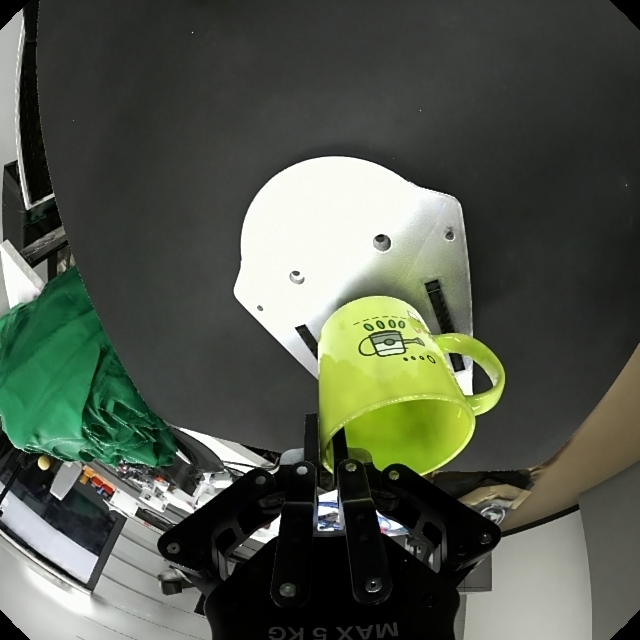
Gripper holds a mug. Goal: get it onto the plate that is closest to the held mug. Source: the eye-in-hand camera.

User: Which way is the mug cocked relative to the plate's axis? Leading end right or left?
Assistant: left

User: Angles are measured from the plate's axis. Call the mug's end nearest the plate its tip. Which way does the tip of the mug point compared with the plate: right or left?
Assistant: Left

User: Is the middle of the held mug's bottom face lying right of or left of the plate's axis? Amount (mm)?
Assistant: left, 1.1 mm

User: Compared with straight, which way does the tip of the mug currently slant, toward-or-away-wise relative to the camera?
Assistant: Away from the camera

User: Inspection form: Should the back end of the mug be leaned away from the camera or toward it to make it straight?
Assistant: The back end should be leaned 3.6° away from the camera.

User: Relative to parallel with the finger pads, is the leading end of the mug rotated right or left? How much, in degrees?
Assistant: left, 0.6 degrees

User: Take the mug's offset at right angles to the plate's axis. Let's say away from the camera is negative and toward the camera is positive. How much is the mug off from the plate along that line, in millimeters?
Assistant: +1.5 mm

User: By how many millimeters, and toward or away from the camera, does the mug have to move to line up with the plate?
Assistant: 1.5 mm away from the camera.
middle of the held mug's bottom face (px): [372, 342]
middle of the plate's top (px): [374, 332]
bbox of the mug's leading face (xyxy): [318, 295, 423, 381]
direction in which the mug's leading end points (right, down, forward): [-0.03, -0.53, 0.85]
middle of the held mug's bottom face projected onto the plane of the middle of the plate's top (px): [373, 330]
